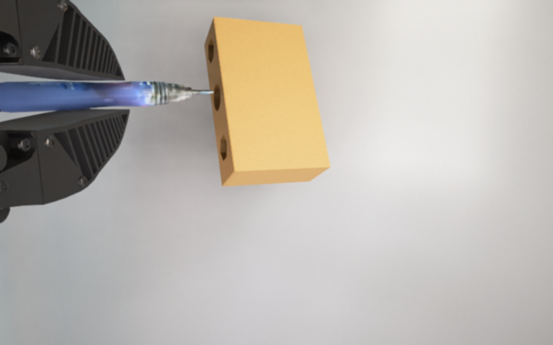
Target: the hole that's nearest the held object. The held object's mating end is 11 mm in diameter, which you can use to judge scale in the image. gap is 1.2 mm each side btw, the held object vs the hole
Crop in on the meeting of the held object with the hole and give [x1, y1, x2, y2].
[100, 30, 250, 180]
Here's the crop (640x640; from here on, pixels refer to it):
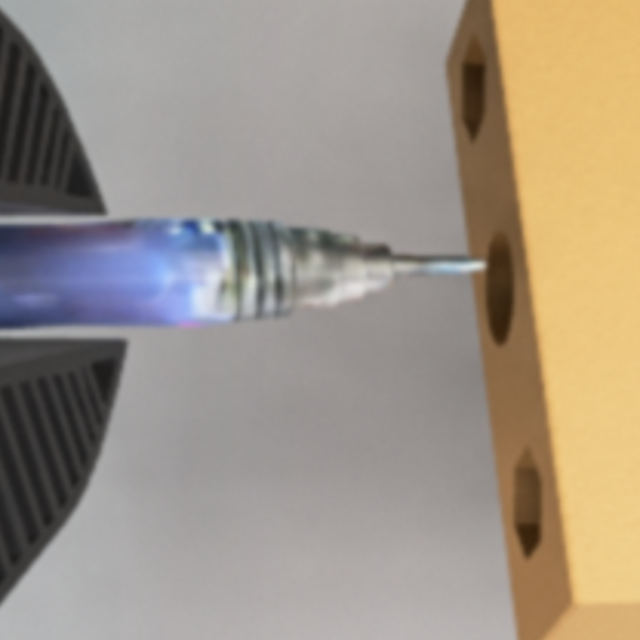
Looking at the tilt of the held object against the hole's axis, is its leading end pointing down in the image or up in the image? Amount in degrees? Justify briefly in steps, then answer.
Leading end at (485, 264)
30 mm back along its center line: (210, 271)
If it were straight, that would be at (208, 255)
The difference has a component of 15.4 px down in the image
At about 9.63 px/mm, that's 15.4 / 9.63 = 1.6 mm
Its back end leans asin(1.6 / 30) = 3° that way, so its leading end points up in the image
=> 3° up
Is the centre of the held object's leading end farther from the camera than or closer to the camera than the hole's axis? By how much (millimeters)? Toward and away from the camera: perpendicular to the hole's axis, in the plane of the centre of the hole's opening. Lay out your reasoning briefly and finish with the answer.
Leading end at (485, 264), hole at (499, 288)
Gap along the axis ≈ 3.4 mm
Pushed straight in, it lands at (515, 265)
Its miss has a component of 15.9 px closer to the camera
Scale that way ≈ 2.19 px/mm
Offset = 15.9 / 2.19 = 7.3 mm
=> 7.3 mm closer
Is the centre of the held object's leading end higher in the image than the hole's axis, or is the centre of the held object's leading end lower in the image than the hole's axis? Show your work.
Leading end at (485, 264), hole at (499, 288)
Gap along the axis ≈ 3.4 mm
Pushed straight in, it lands at (515, 265)
Its miss has a component of 23.6 px up in the image
Scale that way ≈ 8.83 px/mm
Offset = 23.6 / 8.83 = 2.7 mm
=> higher
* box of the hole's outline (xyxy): [485, 230, 513, 346]
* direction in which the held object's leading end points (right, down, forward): [0.91, -0.11, 0.41]
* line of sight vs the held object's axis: 74°
